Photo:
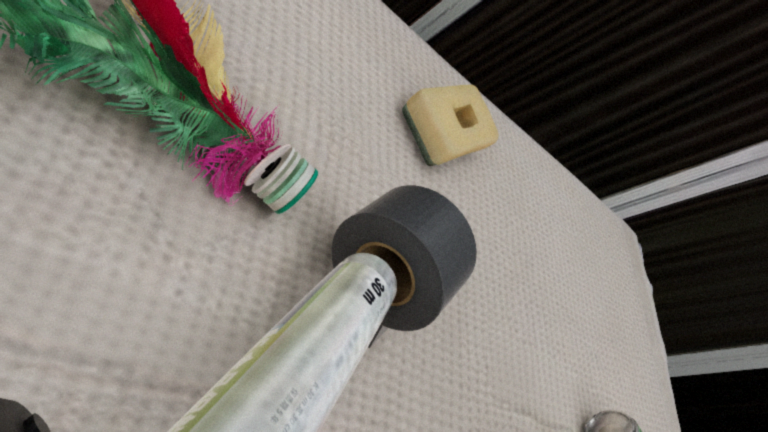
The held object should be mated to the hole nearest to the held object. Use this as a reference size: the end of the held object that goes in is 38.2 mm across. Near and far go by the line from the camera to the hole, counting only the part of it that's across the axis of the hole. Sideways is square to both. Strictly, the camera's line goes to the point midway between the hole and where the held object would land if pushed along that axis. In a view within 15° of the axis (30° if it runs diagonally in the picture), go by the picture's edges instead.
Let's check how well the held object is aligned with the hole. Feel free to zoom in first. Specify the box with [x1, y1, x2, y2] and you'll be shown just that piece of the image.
[210, 52, 590, 432]
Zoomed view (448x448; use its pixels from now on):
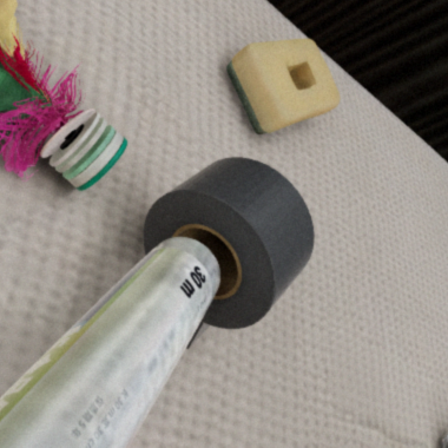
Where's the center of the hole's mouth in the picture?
(204, 262)
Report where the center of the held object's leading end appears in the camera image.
(184, 271)
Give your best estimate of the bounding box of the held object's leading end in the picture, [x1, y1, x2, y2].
[149, 236, 221, 305]
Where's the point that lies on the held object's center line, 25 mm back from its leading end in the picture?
(168, 292)
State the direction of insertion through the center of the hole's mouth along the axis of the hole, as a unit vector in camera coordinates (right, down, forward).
[0.53, -0.39, 0.75]
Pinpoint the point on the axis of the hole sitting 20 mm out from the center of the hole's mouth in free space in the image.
(182, 282)
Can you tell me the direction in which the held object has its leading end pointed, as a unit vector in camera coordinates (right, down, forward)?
[0.26, -0.26, 0.93]
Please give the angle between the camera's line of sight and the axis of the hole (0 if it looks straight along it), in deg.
46
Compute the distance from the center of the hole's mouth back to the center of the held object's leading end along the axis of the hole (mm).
15
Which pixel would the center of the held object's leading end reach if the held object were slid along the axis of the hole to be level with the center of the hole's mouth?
(201, 256)
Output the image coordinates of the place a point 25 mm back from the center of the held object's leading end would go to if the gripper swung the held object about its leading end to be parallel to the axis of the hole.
(153, 298)
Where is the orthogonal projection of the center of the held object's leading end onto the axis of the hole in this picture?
(188, 277)
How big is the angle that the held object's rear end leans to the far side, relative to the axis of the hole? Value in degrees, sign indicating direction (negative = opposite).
-19
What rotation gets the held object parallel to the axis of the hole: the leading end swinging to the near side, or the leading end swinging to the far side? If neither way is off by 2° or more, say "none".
near side
